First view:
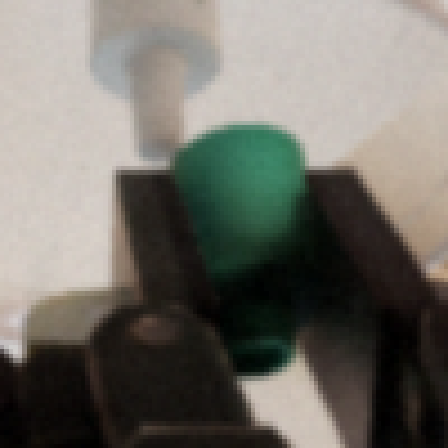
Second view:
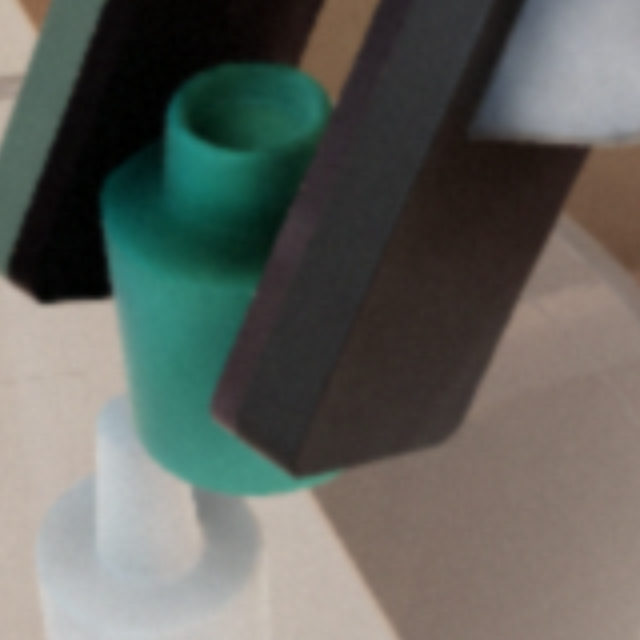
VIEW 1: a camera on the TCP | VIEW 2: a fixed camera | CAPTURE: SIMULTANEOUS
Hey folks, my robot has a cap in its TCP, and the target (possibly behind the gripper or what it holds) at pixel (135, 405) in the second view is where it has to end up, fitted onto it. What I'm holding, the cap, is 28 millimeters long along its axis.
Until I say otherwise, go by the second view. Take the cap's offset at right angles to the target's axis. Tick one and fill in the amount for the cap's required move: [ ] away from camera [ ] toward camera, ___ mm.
Away from camera, 3.4 mm

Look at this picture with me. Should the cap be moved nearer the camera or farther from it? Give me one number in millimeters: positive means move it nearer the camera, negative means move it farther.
-3.4 mm

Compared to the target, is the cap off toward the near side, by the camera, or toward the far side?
Toward the near side, 3.4 mm.

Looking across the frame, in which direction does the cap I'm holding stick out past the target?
To the right.
